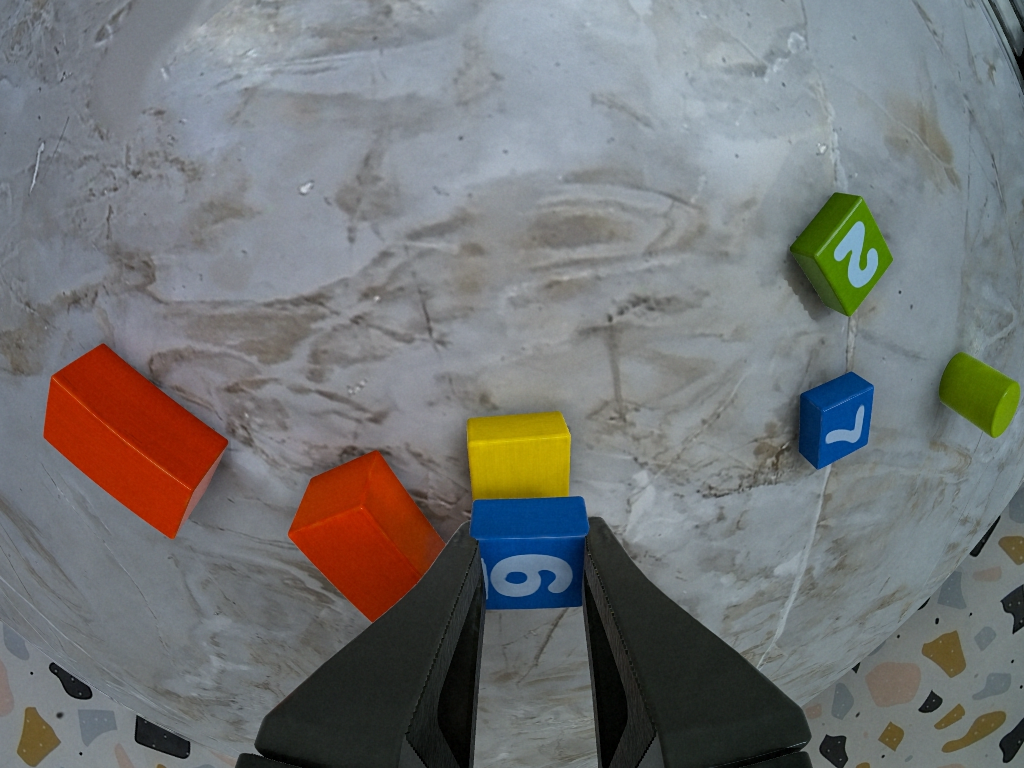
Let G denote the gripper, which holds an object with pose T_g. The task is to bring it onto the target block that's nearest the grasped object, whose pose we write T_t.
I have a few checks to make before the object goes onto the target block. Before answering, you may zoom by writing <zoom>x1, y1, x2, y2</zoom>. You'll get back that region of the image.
<zoom>430, 410, 670, 650</zoom>
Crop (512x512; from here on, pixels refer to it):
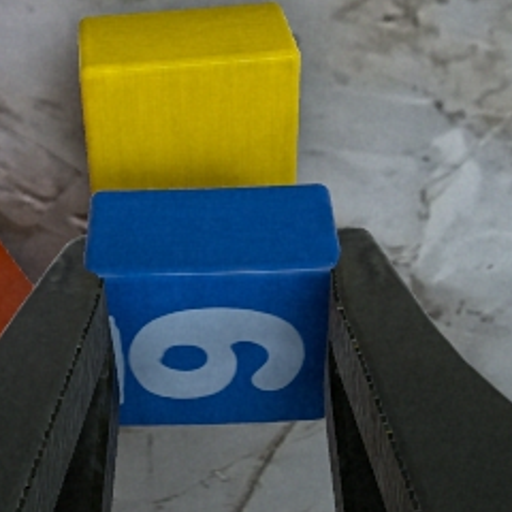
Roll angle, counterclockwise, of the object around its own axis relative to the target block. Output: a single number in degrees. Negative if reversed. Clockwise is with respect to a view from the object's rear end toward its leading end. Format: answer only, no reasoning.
0.3
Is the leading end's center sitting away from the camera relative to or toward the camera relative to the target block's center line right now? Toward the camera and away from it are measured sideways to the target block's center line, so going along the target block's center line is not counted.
away
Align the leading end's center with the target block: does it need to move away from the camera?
no
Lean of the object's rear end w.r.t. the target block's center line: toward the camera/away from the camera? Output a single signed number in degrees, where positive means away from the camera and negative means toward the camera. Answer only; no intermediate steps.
0.4
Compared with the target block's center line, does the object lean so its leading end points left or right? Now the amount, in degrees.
right, 6.1°
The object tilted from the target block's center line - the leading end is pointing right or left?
right
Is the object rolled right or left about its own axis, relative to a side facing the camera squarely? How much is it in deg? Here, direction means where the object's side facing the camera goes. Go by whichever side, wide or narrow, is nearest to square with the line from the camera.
right, 0.3°
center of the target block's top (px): (194, 152)
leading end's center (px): (211, 267)
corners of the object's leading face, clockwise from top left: (89, 185), (329, 177), (317, 335), (109, 342)
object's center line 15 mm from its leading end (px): (214, 358)
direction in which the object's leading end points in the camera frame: [0.01, -0.44, 0.90]
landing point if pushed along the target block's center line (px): (196, 186)
